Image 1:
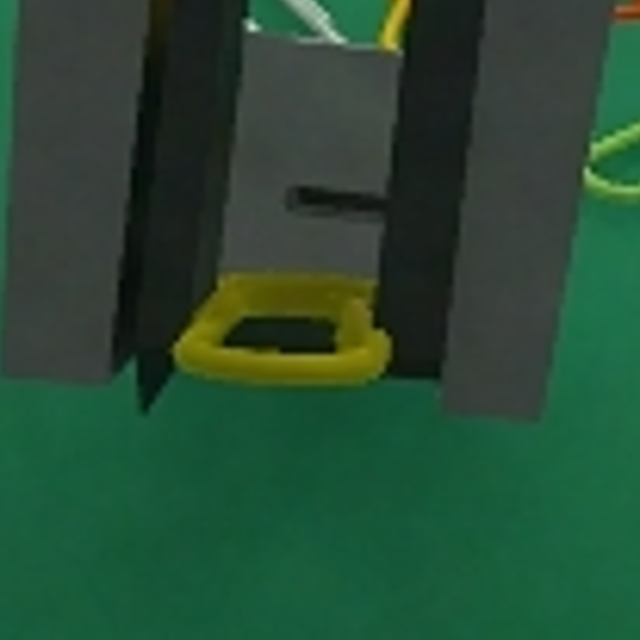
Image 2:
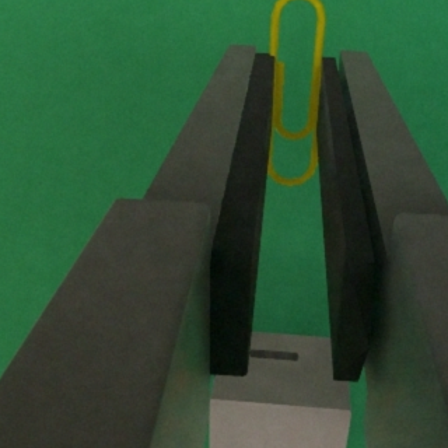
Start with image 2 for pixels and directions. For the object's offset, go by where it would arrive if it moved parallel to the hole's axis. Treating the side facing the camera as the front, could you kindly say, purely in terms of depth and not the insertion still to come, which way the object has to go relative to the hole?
Toward the front

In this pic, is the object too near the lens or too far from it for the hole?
Too far

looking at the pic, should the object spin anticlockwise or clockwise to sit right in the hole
clockwise
